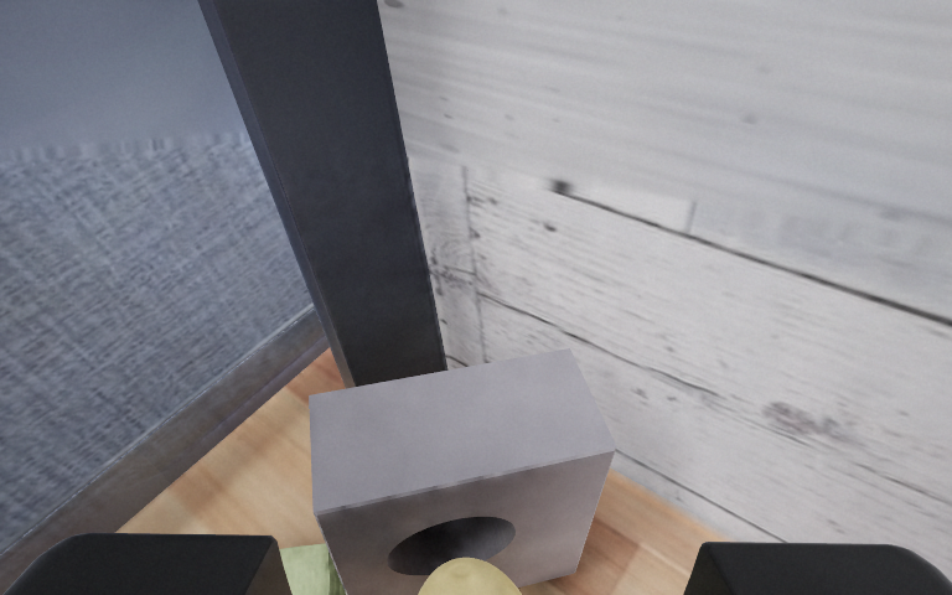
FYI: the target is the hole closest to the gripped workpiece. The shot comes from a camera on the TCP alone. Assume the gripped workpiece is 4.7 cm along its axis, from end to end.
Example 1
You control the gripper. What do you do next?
Tilt the gripped workpiece's rear end 3° further from the camera, pivoting on its leading end. Shift the gripped workpiece 4.0 mm nearer to the camera. Then push it straight in.

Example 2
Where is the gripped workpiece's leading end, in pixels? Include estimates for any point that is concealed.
(455, 562)

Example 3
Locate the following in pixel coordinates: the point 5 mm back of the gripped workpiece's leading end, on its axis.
(459, 580)

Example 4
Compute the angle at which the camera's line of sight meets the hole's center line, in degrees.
67

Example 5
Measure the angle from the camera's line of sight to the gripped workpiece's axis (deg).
66

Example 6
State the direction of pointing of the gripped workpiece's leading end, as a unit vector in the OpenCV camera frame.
[-0.24, -0.63, 0.74]

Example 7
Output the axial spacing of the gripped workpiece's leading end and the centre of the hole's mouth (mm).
2.5

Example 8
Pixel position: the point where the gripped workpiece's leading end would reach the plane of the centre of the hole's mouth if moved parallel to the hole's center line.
(453, 553)
